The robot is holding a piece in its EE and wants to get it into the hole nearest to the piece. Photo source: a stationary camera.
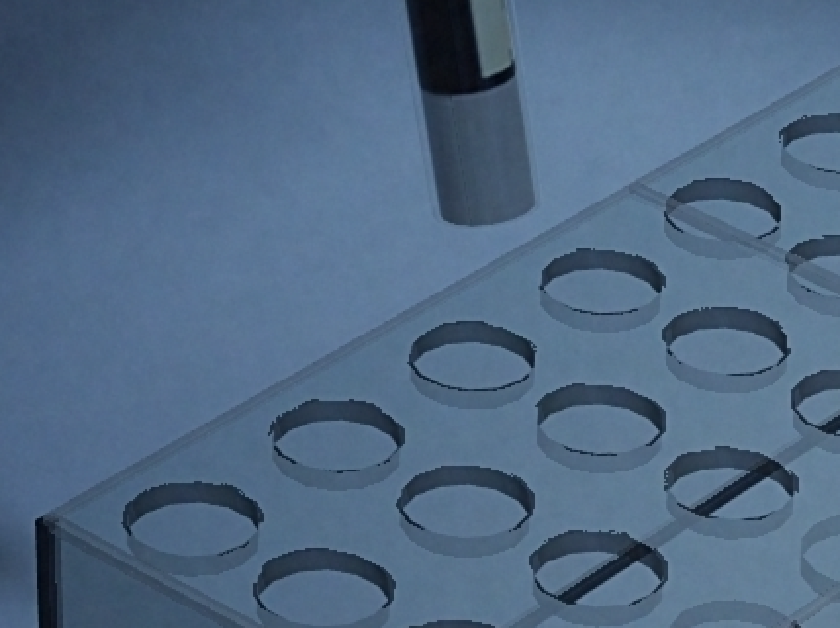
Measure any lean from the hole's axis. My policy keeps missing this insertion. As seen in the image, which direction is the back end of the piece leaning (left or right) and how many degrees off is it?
Left, 9 degrees

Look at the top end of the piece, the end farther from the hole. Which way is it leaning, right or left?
Left

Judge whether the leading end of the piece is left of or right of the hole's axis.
Right

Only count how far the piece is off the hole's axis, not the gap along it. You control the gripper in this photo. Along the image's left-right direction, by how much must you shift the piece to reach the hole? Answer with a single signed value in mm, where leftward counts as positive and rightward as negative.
+1.4 mm

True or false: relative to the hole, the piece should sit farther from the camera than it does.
True

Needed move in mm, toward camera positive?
-4.4 mm

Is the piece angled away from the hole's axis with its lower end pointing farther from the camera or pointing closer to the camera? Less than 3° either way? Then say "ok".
Closer

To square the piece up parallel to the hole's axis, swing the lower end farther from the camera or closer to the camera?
Farther
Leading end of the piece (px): [487, 206]
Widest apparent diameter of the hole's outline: 130 px
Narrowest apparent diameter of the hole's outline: 73 px
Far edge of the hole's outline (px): [466, 465]
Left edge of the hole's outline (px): [399, 500]
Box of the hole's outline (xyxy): [400, 465, 530, 538]
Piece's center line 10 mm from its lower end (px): [470, 97]
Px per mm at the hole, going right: 11.2
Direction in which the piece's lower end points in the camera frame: [0.10, 0.87, 0.48]
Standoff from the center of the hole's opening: 33.6 mm
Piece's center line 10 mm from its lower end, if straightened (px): [489, 104]
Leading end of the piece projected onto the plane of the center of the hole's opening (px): [481, 530]
